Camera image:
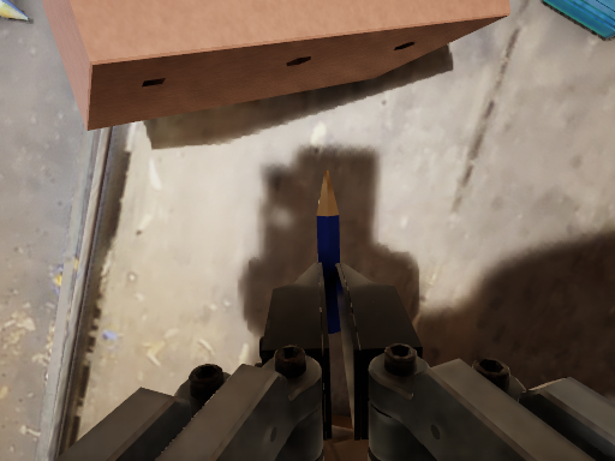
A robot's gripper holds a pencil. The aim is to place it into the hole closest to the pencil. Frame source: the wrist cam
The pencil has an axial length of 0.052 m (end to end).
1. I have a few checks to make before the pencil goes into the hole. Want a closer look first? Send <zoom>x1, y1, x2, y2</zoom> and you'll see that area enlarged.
<zoom>160, 20, 490, 350</zoom>
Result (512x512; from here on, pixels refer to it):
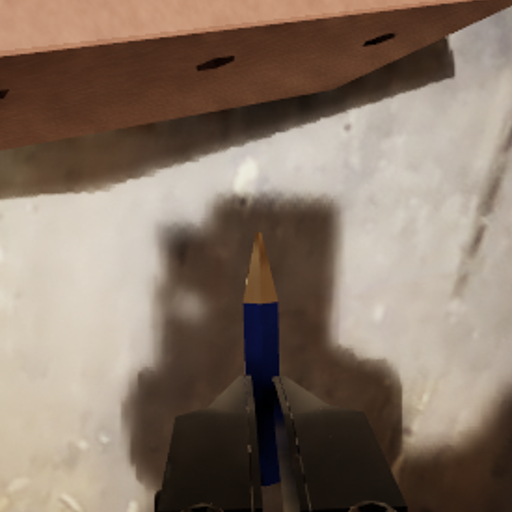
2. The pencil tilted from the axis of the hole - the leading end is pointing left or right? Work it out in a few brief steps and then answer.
Leading end at (258, 232)
50 mm back along its center line: (263, 469)
If it were straight, that would be at (317, 465)
The difference has a component of 52.7 px left
At about 4.74 px/mm, that's 52.7 / 4.74 = 11.1 mm
Its rear end leans asin(11.1 / 50) = 13° that way, so its leading end points right
Final answer: right
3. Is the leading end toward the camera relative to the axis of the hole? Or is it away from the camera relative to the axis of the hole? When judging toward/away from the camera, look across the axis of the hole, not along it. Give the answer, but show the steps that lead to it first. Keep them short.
Leading end at (258, 232), hole at (215, 63)
Gap along the axis ≈ 34.5 mm
Pushed straight in, it lands at (213, 52)
Its miss has a component of 11.3 px toward the camera
Scale that way ≈ 1.16 px/mm
Offset = 11.3 / 1.16 = 9.7 mm
Final answer: toward
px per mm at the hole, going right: 5.0
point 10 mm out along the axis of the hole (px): (227, 113)
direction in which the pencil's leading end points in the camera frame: [-0.03, -0.98, -0.21]
